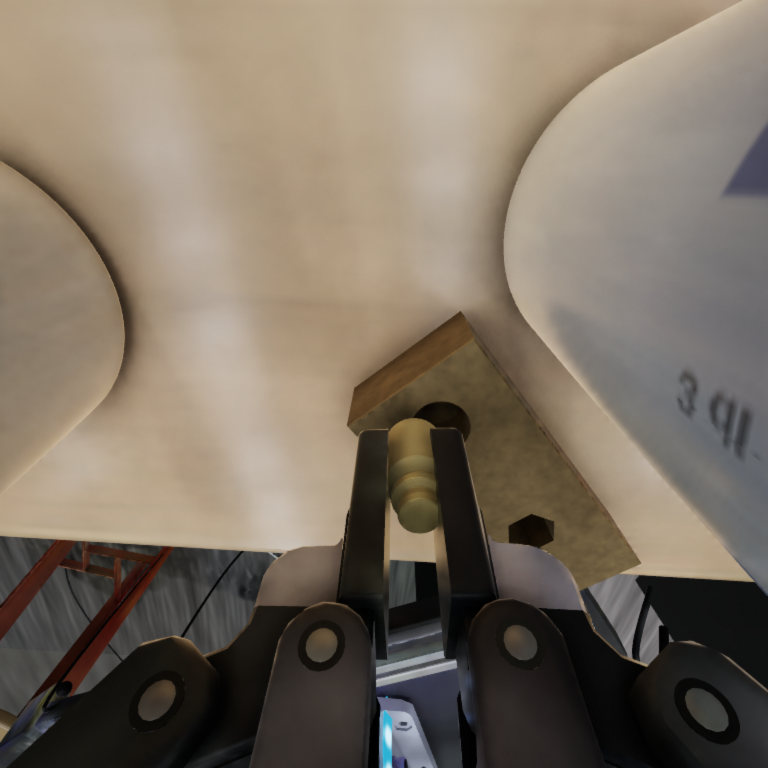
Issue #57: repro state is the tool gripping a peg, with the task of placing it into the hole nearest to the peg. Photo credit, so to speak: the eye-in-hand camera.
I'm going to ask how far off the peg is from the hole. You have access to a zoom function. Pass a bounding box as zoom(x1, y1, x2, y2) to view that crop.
zoom(320, 350, 510, 540)
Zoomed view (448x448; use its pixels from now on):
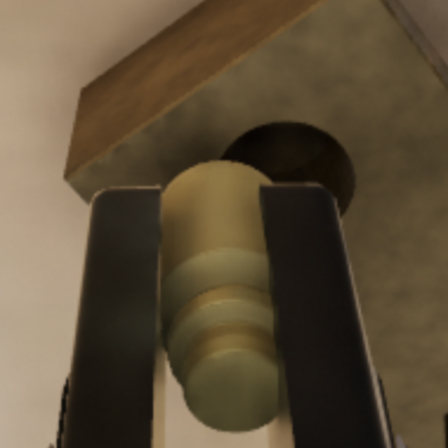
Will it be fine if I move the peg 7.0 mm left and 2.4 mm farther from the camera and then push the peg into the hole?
No. That move goes the wrong way. Shift the peg 7.0 mm right and 2.4 mm farther from the camera. Then slide it straight in.
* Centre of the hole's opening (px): [284, 184]
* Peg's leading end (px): [221, 215]
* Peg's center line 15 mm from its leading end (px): [226, 307]
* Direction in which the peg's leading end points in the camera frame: [0.03, -0.41, 0.91]
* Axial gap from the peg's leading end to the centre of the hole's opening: 8.2 mm
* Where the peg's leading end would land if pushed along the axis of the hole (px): [218, 172]
